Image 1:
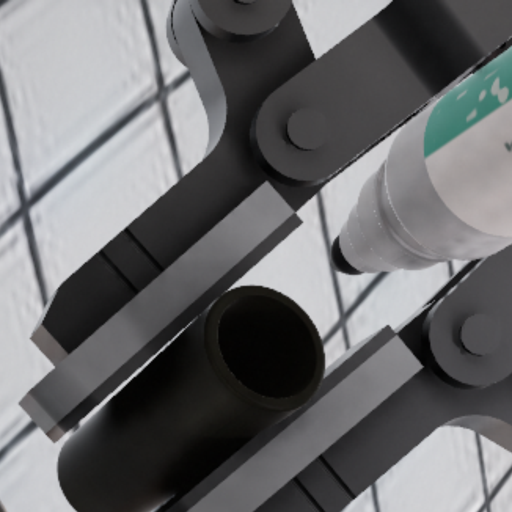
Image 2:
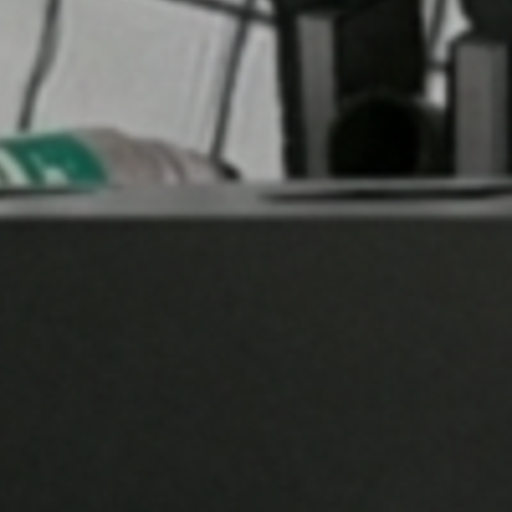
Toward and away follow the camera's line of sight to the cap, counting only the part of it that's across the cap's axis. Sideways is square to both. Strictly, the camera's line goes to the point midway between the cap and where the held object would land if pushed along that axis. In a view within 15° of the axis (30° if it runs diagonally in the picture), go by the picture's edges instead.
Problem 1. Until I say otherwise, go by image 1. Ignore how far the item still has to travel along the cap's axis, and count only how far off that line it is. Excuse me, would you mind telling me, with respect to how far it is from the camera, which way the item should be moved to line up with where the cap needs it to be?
Farther from the camera
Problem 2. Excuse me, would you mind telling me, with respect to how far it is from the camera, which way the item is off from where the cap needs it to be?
Too near the camera
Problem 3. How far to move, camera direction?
7.0 mm away from the camera.
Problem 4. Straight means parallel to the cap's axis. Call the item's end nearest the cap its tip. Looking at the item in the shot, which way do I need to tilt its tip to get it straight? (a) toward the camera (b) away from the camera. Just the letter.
a
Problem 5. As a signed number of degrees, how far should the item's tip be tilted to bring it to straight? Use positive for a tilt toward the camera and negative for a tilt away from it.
+10°
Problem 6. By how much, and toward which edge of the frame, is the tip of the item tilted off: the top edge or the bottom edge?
3° toward the top edge
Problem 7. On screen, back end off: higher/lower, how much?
Lower, 3°
